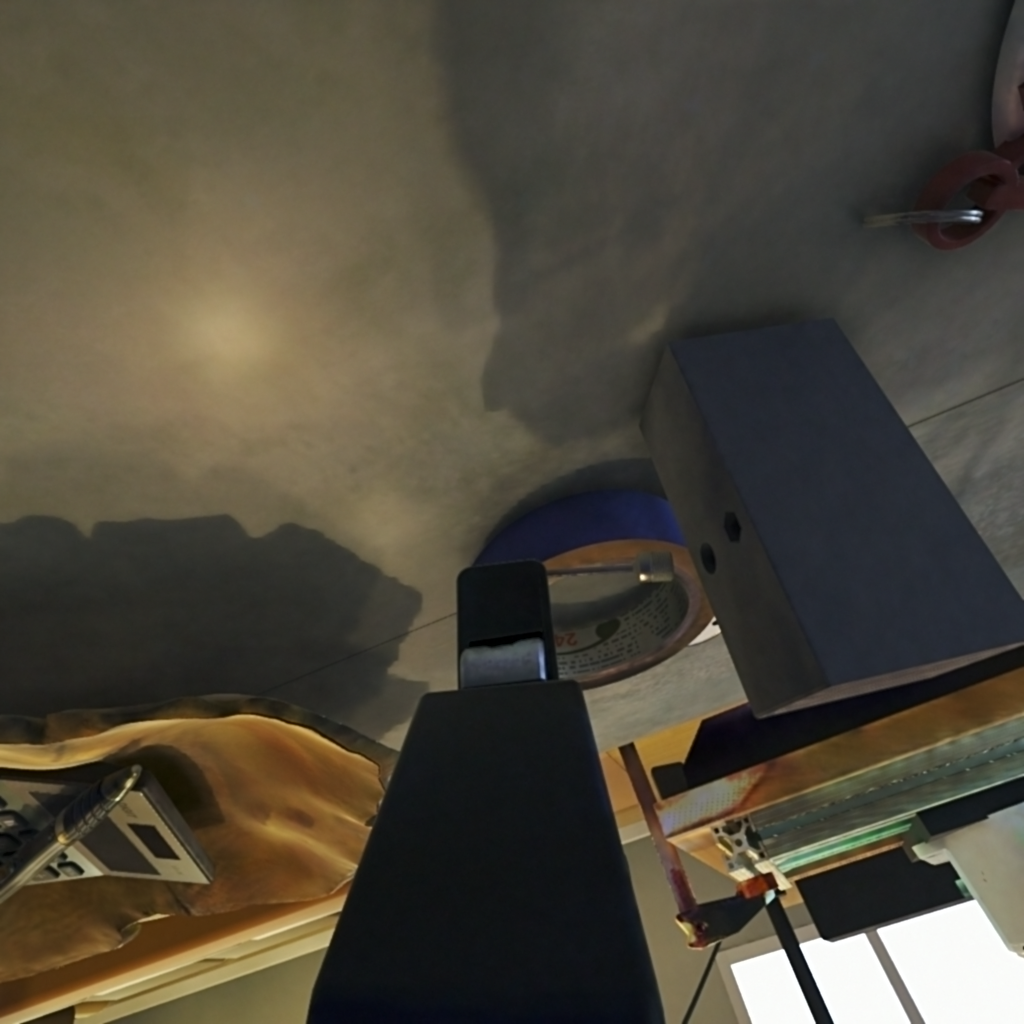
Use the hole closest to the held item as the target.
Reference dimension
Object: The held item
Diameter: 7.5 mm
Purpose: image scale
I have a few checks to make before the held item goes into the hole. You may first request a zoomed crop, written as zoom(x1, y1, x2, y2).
zoom(520, 420, 800, 700)
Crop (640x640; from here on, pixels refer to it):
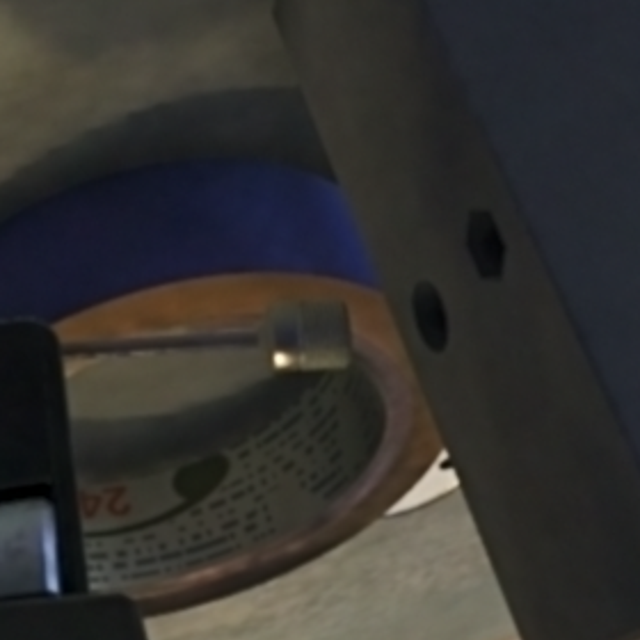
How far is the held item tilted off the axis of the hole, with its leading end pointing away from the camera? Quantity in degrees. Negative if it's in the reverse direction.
-11
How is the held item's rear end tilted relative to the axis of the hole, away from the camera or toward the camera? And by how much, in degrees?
Away, 11°
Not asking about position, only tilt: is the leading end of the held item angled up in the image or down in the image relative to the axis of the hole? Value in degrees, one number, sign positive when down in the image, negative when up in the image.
7
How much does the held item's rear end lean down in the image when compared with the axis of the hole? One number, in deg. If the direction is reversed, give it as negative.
-7
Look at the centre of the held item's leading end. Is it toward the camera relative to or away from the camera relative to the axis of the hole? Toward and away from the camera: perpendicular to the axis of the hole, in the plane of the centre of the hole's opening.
Toward
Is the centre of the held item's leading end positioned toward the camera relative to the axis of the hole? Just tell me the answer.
Yes
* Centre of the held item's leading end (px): [345, 332]
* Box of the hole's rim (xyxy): [412, 279, 448, 353]
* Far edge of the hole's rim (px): [414, 319]
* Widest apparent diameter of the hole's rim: 75 px
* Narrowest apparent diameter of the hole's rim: 32 px
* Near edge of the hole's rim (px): [446, 312]
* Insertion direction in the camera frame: [0.98, -0.17, 0.12]
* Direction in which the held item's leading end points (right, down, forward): [0.99, -0.08, -0.09]
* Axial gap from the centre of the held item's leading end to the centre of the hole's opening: 12.1 mm
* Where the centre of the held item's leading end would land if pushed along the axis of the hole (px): [450, 311]
